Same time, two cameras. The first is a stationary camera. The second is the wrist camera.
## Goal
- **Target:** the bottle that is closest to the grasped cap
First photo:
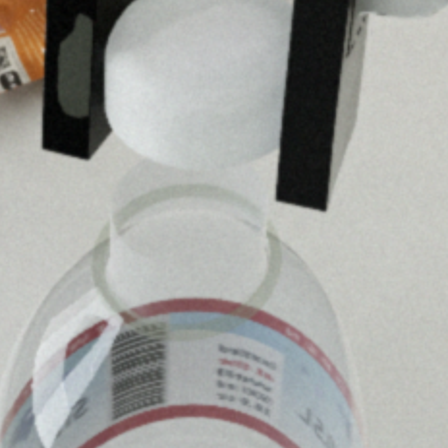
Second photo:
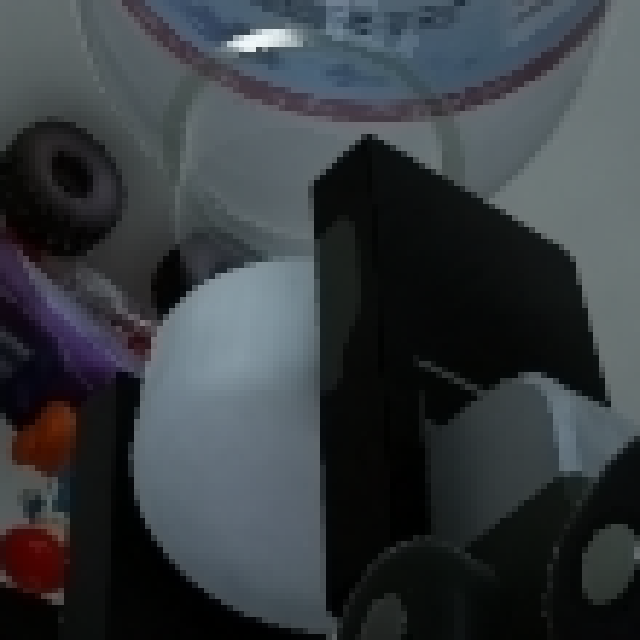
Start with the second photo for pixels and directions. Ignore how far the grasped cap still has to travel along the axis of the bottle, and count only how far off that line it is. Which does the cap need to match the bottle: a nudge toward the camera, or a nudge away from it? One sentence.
It needs a nudge toward the camera.
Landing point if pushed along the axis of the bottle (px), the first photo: (205, 180)
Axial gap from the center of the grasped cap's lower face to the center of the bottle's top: 15.2 mm
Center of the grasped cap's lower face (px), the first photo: (209, 97)
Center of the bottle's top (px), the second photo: (300, 233)
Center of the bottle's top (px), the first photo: (190, 201)
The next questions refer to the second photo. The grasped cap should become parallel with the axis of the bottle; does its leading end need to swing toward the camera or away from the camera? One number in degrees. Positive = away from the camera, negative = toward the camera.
-1
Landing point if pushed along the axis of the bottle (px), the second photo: (336, 265)
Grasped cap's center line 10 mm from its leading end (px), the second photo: (310, 492)
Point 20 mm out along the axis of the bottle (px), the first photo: (195, 88)
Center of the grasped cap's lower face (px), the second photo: (322, 396)
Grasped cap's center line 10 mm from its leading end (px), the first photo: (210, 39)
